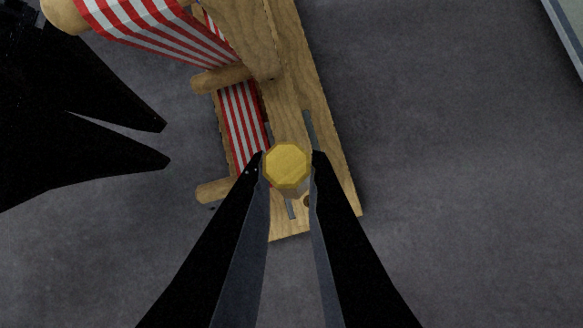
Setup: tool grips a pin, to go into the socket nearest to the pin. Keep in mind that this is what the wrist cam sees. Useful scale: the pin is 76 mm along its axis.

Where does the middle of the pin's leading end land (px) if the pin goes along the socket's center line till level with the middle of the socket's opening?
(301, 197)
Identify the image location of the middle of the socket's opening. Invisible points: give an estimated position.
(309, 201)
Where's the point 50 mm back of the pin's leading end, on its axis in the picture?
(291, 179)
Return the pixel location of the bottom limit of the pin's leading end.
(296, 199)
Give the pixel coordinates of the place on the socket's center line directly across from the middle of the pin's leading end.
(306, 198)
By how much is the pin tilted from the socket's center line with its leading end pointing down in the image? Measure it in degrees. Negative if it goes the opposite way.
+1
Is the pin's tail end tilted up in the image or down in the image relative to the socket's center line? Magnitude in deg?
up, 1 degree
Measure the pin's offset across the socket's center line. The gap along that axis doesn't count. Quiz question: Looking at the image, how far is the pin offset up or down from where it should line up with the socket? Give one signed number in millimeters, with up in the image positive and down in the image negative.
+2.2 mm
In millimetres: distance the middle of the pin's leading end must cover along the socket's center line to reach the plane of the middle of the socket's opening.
Unclear from nearly end-on: about 28 to 46 mm. A look from the side would settle it.
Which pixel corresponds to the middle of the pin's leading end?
(296, 193)
